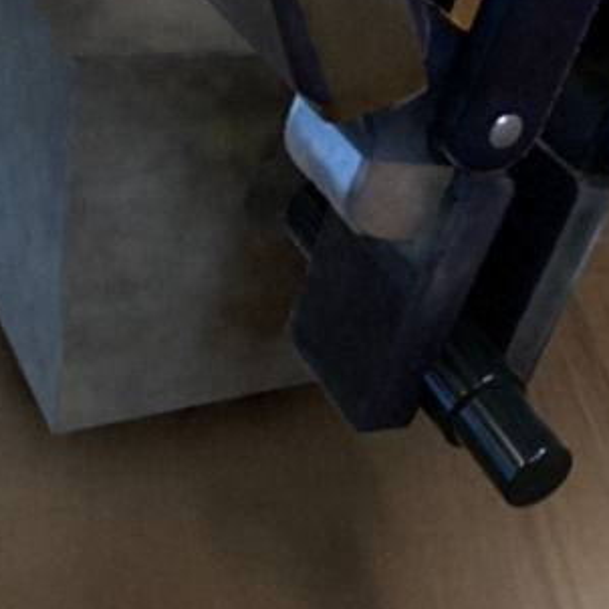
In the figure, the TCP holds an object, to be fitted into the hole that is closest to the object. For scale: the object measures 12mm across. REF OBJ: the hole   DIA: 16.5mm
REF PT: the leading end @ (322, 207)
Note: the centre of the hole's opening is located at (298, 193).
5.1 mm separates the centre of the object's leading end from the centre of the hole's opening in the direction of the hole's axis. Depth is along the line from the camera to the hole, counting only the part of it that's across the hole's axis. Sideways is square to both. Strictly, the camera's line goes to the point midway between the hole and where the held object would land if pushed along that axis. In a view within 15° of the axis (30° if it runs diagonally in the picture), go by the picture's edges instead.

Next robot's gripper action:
It's lined up and straight, so push it straight in.
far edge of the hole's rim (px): (323, 225)
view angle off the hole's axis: 43°
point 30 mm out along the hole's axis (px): (396, 321)
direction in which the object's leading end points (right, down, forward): [-0.53, -0.61, 0.58]
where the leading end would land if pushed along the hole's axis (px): (307, 188)
